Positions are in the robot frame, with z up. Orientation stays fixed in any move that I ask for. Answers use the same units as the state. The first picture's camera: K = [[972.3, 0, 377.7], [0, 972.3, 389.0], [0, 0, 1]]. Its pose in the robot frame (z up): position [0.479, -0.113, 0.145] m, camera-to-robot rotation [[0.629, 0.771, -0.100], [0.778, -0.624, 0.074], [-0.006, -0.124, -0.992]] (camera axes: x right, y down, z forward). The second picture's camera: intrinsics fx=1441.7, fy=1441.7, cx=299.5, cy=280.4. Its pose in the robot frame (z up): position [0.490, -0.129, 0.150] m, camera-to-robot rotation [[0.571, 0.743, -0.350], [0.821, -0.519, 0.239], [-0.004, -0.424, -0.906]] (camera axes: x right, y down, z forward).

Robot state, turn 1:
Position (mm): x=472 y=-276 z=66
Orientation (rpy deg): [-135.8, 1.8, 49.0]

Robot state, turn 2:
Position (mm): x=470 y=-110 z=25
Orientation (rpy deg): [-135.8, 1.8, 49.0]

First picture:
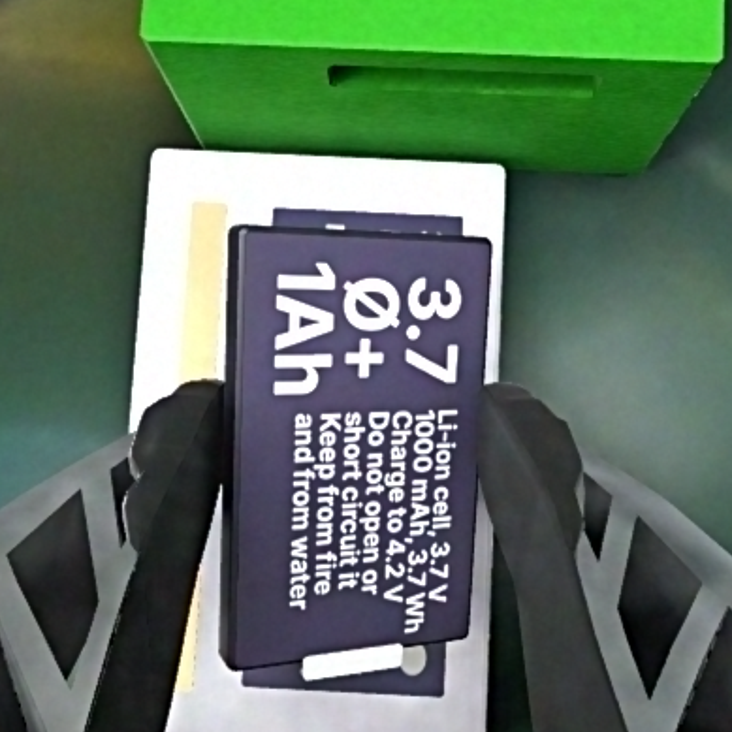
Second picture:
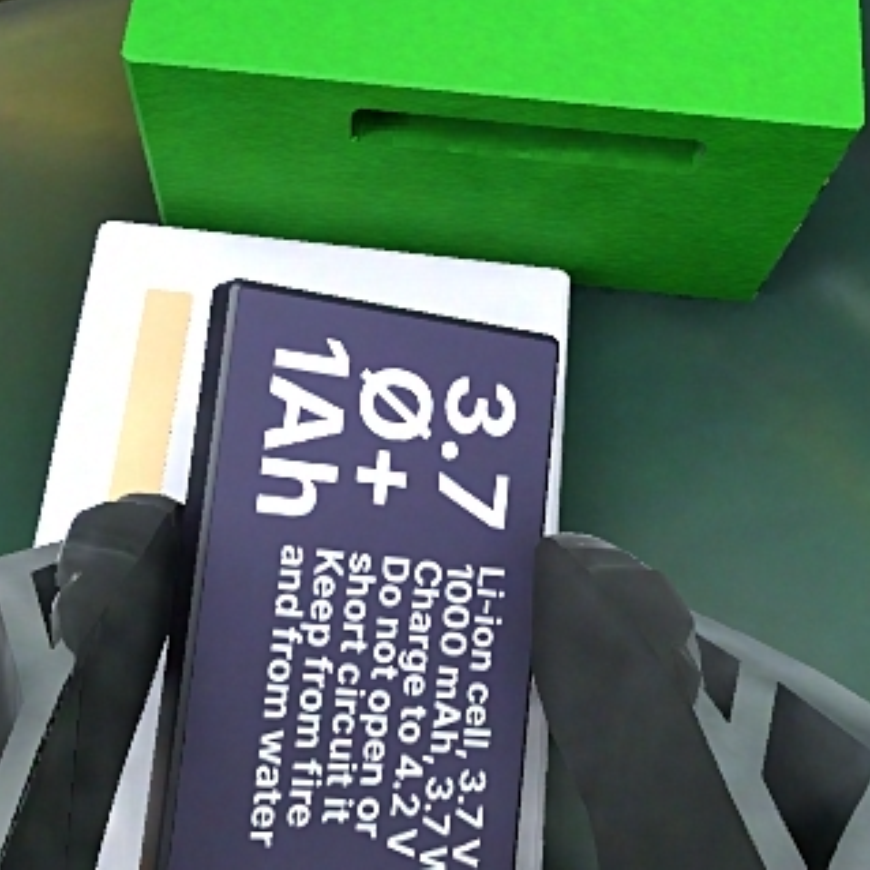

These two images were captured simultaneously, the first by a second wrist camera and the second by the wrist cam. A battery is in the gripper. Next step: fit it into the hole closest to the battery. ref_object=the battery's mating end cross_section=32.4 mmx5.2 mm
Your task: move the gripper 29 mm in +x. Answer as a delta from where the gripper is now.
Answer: x=29 y=0 z=0
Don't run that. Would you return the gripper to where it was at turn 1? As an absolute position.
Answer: x=472 y=-276 z=66
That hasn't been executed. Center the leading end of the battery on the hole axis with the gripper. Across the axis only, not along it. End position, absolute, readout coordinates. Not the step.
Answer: x=477 y=-102 z=21
